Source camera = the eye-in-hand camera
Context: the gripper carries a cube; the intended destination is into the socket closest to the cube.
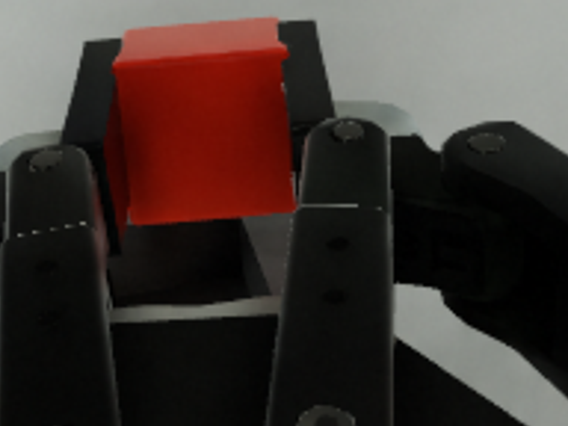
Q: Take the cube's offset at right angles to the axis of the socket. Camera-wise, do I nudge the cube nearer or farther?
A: farther
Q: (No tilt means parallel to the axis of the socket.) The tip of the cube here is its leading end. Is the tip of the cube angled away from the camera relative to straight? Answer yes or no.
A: no
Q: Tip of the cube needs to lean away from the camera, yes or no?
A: Yes
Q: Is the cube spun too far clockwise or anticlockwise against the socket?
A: clockwise
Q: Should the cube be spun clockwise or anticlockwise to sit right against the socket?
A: anticlockwise
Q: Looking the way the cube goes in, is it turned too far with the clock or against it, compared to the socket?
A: With it
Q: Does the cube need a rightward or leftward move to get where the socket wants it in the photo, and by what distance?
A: Leftward, 11.3 mm
